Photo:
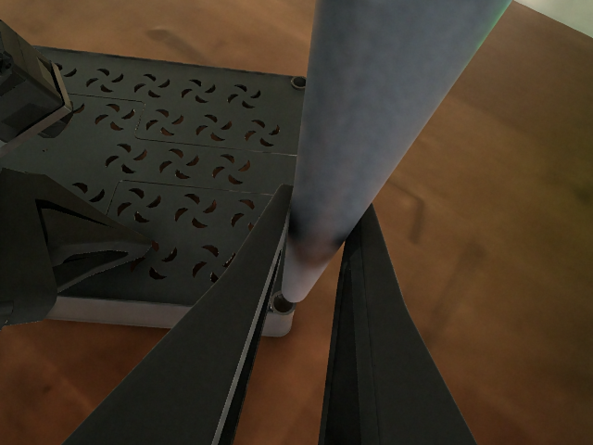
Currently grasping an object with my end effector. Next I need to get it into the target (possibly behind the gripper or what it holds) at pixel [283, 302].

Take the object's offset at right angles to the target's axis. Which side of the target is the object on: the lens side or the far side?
the far side
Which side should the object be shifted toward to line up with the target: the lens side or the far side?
the lens side
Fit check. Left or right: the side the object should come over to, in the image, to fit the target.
Left
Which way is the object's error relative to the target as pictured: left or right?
Right
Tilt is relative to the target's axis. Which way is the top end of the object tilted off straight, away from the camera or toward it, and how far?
Toward the camera, 11 degrees
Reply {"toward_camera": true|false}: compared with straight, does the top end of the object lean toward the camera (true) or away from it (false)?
{"toward_camera": true}
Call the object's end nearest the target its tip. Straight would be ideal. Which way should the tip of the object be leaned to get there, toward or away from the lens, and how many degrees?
Toward the lens, 11°
